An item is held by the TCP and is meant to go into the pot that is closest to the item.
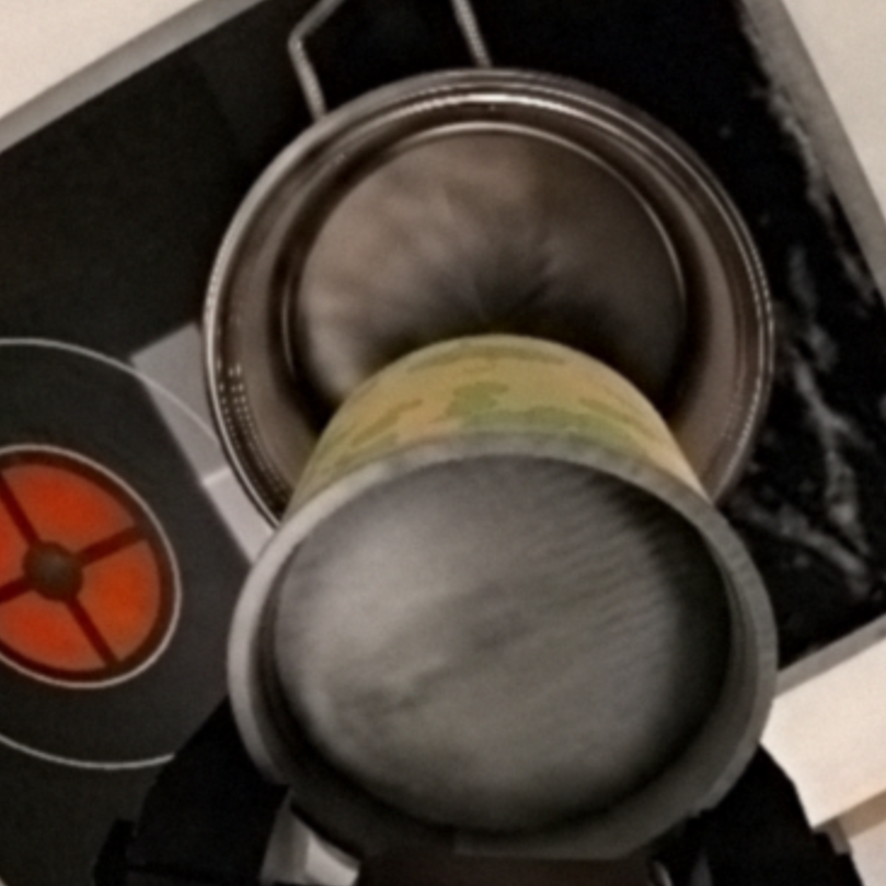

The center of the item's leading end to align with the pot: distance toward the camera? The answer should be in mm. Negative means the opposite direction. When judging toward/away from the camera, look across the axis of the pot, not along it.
25
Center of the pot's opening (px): (488, 364)
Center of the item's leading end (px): (496, 523)
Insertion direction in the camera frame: [-0.01, -0.09, 1.00]
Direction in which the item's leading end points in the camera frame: [-0.01, -0.09, 1.00]

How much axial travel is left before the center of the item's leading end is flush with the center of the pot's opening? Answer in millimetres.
Hard to tell when looking along the axis: about 0 to 18 mm. A side view would settle it.
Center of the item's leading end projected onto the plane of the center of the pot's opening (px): (496, 503)
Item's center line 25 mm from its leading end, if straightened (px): (498, 589)
